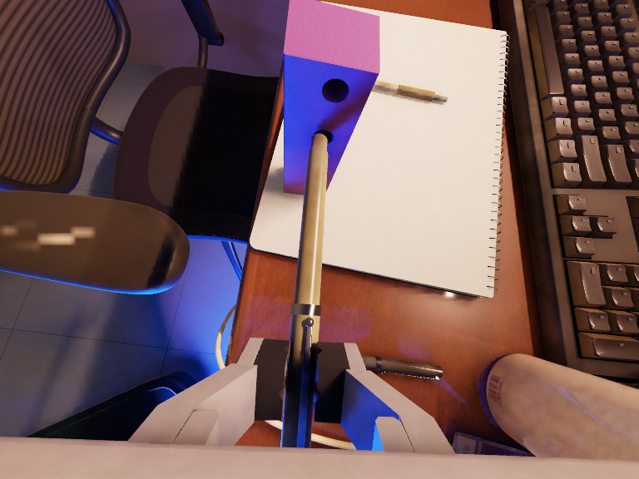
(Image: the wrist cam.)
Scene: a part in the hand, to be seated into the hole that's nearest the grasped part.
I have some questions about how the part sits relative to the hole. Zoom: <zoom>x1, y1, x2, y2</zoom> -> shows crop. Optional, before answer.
<zoom>270, 110, 380, 220</zoom>
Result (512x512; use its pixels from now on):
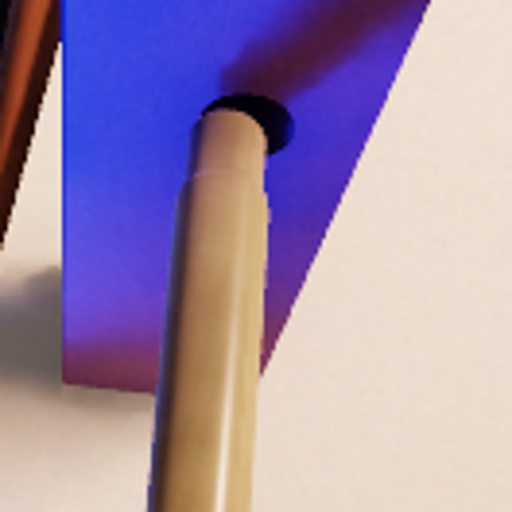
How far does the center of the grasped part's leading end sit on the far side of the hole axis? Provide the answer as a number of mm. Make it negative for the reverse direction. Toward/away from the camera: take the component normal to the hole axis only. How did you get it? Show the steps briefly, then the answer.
Leading end at (227,137), hole at (246,127)
Gap along the axis ≈ 4.5 mm
Pushed straight in, it lands at (229,103)
Its miss has a component of 23.1 px to the near side
Scale that way ≈ 5.69 px/mm
Offset = 23.1 / 5.69 = 4.1 mm
=> -4.1
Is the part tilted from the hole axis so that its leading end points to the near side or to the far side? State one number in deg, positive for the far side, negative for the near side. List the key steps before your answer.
If it were straight, the part would be seen about 53° from end-on
It's seen about 46° from end-on
Its rear end leans 53 - 46 = 7° to the near side, so its leading end points to the far side
=> 7
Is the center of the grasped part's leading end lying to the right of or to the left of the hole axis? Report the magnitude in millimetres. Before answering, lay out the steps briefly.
Leading end at (227,137), hole at (246,127)
Gap along the axis ≈ 4.5 mm
Pushed straight in, it lands at (229,103)
Its miss has a component of 18.8 px left
Scale that way ≈ 8.42 px/mm
Offset = 18.8 / 8.42 = 2.2 mm
=> 2.2 mm left
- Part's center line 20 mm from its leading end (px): (216,279)
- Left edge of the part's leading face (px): (188,134)
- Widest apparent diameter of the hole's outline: 98 px
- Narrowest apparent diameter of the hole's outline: 65 px
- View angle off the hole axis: 53°
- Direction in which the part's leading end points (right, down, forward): [0.06, -0.94, 0.34]
